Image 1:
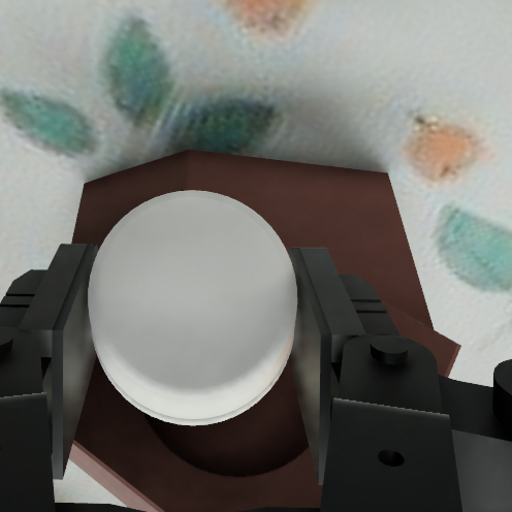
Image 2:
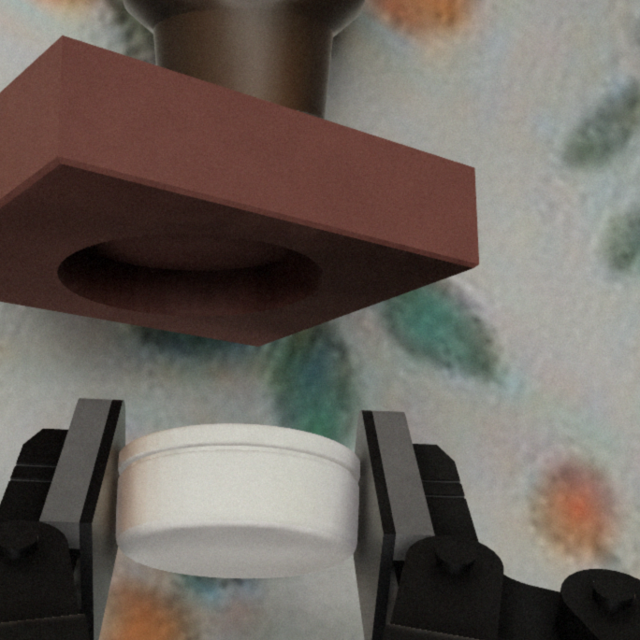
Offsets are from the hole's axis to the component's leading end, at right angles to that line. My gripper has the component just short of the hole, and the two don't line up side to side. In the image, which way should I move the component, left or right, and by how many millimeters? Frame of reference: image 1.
Right, 7.8 mm
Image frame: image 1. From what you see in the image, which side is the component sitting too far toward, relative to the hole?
The left
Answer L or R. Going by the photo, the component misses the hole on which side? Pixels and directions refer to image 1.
L
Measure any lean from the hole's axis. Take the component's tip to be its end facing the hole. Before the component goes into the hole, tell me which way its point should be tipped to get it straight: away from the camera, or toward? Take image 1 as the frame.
Toward
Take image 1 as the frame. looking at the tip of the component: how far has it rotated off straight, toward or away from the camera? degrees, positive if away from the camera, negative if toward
+9°
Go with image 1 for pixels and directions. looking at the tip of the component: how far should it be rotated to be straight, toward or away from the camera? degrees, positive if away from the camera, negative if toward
-9°
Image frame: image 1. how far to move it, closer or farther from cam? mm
farther, 3.4 mm
